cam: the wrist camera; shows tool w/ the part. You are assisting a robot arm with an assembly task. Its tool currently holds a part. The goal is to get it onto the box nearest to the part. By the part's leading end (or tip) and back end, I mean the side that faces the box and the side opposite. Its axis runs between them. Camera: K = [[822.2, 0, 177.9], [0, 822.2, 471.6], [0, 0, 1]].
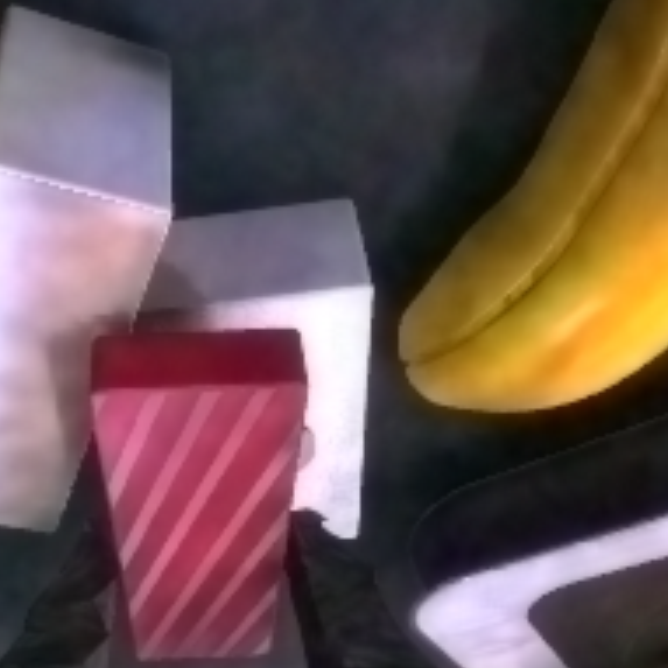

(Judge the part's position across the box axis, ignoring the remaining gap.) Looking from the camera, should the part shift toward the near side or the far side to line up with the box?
Far side
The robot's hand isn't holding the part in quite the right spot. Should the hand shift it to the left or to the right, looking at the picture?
It should shift it to the right.
